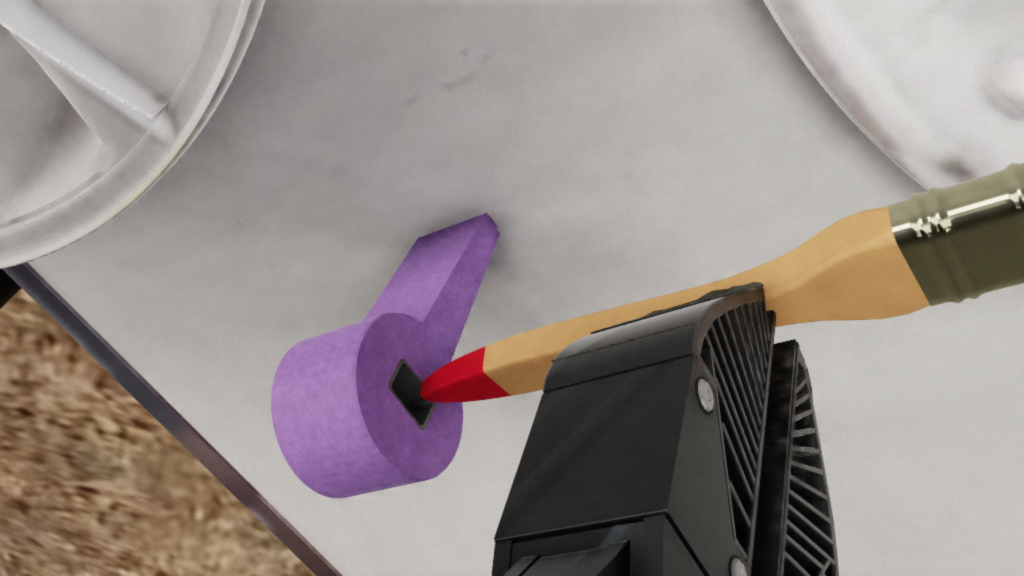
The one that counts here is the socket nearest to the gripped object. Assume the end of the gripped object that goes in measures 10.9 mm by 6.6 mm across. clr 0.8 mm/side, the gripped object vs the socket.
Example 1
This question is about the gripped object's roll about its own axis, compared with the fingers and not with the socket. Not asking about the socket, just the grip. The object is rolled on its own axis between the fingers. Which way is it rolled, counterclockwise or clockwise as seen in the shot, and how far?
Counterclockwise, 17°
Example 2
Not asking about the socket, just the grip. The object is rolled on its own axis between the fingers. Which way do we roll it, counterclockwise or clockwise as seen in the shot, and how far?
Clockwise, 17°
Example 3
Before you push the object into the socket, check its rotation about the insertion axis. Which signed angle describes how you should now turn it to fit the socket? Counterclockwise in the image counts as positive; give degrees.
-17°
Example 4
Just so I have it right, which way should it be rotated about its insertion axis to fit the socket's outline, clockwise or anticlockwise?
Clockwise
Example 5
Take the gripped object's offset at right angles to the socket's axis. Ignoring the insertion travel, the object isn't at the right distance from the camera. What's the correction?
Bring it closer to the camera.
